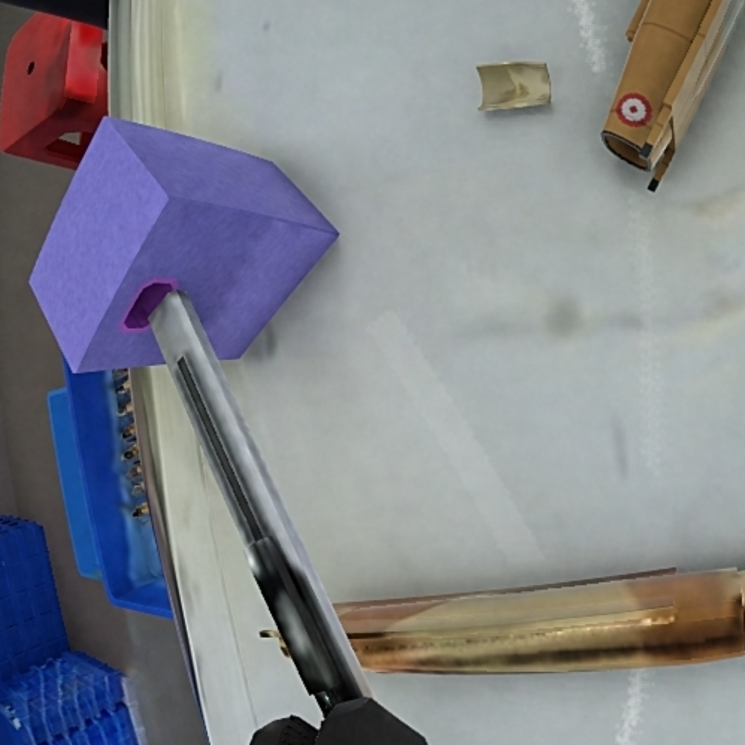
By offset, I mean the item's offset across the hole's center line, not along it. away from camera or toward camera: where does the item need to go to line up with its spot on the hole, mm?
away from camera, 2.5 mm
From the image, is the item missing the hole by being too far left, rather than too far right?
No
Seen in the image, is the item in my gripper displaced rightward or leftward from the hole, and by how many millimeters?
Rightward, 3.2 mm
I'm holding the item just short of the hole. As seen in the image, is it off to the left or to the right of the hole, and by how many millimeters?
To the right, 3.2 mm
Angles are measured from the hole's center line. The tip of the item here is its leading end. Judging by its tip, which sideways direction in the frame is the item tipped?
Right
